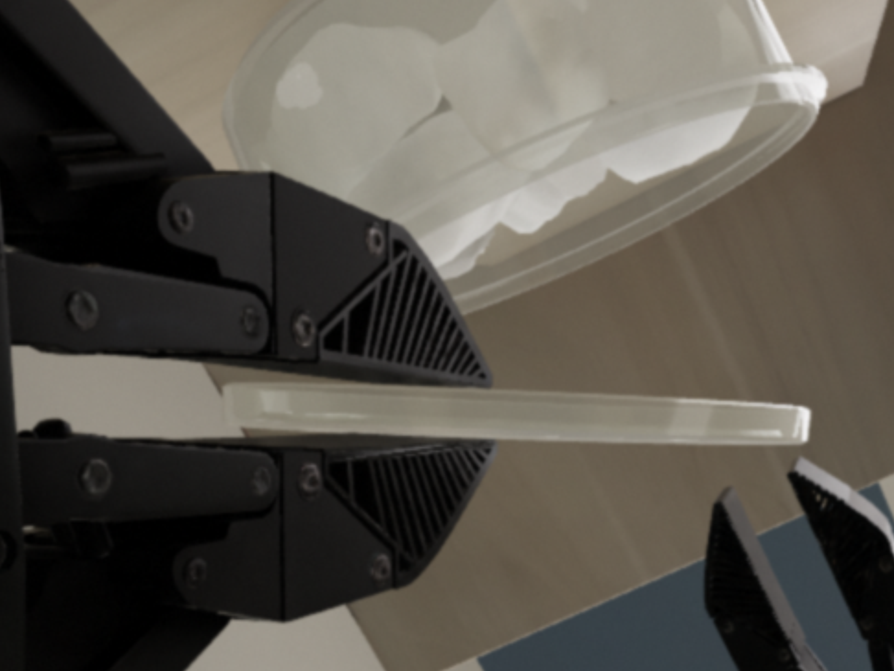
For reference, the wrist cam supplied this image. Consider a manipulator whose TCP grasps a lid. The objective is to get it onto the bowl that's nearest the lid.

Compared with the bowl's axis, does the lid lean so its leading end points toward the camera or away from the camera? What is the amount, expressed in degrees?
Away, 2 degrees
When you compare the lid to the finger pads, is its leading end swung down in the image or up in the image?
Up
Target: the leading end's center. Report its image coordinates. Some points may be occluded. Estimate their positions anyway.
[539, 398]
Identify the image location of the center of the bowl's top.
[571, 233]
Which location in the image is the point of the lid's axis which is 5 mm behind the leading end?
[538, 416]
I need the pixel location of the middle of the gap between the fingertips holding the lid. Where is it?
[433, 410]
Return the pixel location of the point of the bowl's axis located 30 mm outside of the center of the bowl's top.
[620, 336]
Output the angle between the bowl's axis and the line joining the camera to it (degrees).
81 degrees
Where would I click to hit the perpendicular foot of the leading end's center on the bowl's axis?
[630, 356]
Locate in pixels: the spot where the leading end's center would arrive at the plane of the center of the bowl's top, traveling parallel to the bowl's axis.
[478, 280]
